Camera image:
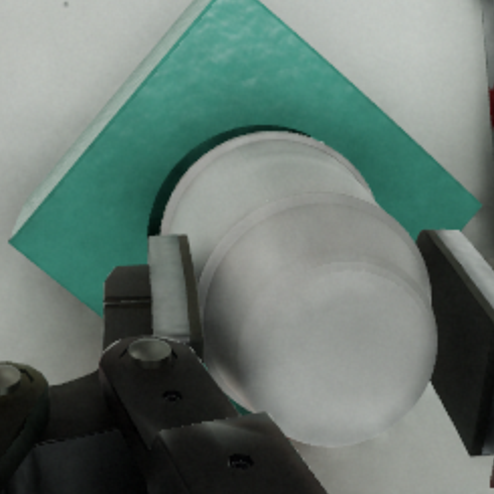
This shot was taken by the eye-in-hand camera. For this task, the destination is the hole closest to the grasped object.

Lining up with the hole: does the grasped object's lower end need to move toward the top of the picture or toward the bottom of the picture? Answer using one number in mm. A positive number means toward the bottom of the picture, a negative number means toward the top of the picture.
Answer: +3.9
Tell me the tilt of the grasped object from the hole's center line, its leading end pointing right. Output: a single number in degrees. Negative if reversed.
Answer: +0.9
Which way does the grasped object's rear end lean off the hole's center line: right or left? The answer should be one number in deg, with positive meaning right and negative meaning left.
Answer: -0.9
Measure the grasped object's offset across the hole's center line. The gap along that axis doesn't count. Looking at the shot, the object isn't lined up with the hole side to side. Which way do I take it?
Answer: Right
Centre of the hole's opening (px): (261, 238)
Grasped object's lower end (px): (270, 242)
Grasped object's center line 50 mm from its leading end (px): (316, 314)
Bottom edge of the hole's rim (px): (255, 347)
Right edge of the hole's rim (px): (371, 239)
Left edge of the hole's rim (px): (147, 238)
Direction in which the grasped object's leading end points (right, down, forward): [0.04, -0.20, 0.98]
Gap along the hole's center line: 20.6 mm
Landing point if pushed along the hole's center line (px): (256, 221)
